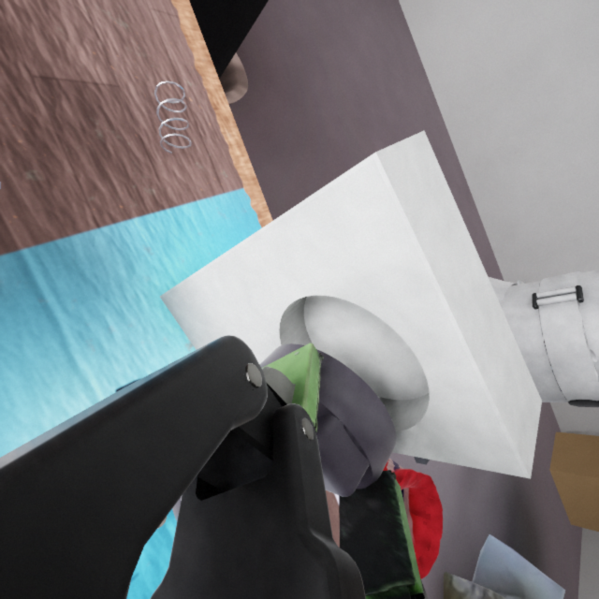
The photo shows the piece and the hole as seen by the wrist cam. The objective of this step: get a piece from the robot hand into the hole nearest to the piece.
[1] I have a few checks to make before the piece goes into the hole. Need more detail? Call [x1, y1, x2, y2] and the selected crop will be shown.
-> [230, 230, 500, 500]
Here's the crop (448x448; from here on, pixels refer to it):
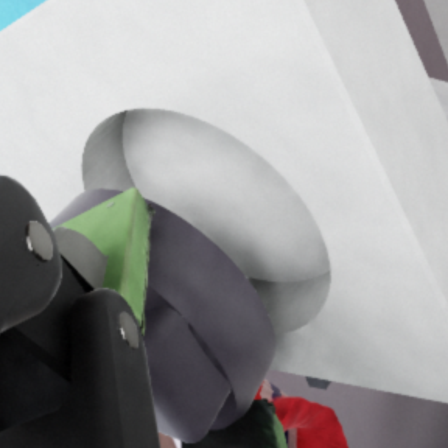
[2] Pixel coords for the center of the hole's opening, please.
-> [188, 228]
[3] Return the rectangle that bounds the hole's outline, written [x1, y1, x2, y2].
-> [81, 108, 330, 335]
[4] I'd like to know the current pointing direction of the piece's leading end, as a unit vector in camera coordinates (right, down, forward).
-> [0.60, -0.53, 0.60]
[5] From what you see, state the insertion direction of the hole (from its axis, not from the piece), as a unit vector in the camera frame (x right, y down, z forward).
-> [0.59, -0.49, 0.64]
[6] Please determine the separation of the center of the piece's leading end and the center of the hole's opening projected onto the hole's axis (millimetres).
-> 3
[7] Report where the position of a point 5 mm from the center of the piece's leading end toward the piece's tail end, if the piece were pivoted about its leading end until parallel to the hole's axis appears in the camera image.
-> [149, 298]
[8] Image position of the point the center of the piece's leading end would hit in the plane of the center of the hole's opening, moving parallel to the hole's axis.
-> [166, 276]
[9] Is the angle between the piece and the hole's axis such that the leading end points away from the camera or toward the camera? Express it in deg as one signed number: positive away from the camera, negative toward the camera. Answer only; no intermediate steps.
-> -3
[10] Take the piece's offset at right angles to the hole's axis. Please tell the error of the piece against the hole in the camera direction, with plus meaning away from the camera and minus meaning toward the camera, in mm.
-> +22 mm
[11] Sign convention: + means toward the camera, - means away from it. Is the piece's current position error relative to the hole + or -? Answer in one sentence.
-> The error is -.
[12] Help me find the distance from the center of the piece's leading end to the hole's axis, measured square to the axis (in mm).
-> 22
